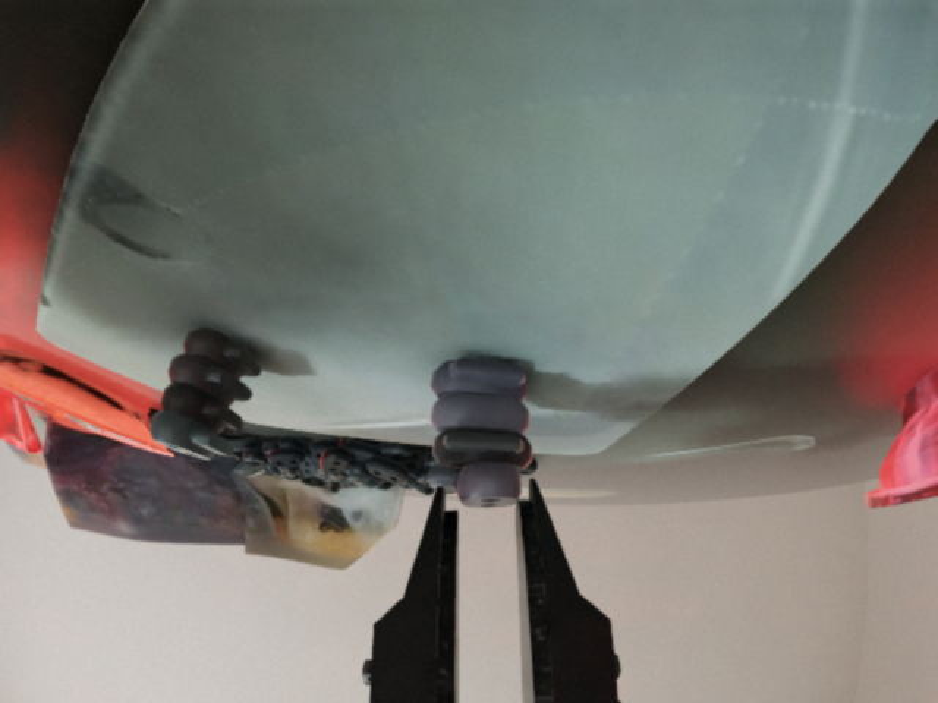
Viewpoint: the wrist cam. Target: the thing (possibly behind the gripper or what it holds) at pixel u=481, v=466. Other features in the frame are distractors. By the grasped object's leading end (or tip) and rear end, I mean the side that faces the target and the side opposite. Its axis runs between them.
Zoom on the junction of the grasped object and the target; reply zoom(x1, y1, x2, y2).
zoom(370, 410, 560, 600)
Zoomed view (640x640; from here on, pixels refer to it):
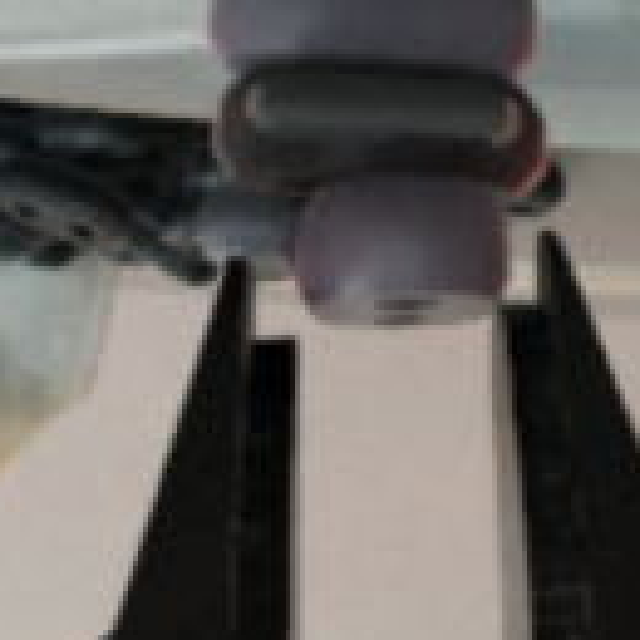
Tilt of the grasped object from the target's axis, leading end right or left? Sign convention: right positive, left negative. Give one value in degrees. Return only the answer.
-5
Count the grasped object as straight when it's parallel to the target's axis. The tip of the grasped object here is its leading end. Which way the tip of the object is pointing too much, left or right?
It points too much to the left.
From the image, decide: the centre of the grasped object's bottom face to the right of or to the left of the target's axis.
right
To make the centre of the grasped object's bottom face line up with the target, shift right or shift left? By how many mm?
1.6 mm left
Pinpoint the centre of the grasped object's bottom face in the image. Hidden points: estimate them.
[401, 205]
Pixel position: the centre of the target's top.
[377, 190]
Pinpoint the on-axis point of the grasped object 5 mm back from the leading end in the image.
[402, 279]
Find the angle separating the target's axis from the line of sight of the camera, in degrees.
81
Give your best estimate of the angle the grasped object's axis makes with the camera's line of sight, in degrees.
79
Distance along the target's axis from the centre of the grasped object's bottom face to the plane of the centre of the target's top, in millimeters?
0.9 mm
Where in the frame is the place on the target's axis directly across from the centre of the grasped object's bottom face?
[376, 204]
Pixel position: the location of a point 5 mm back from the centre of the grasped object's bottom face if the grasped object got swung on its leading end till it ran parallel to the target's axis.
[395, 280]
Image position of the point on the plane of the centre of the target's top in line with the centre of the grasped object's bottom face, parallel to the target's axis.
[402, 192]
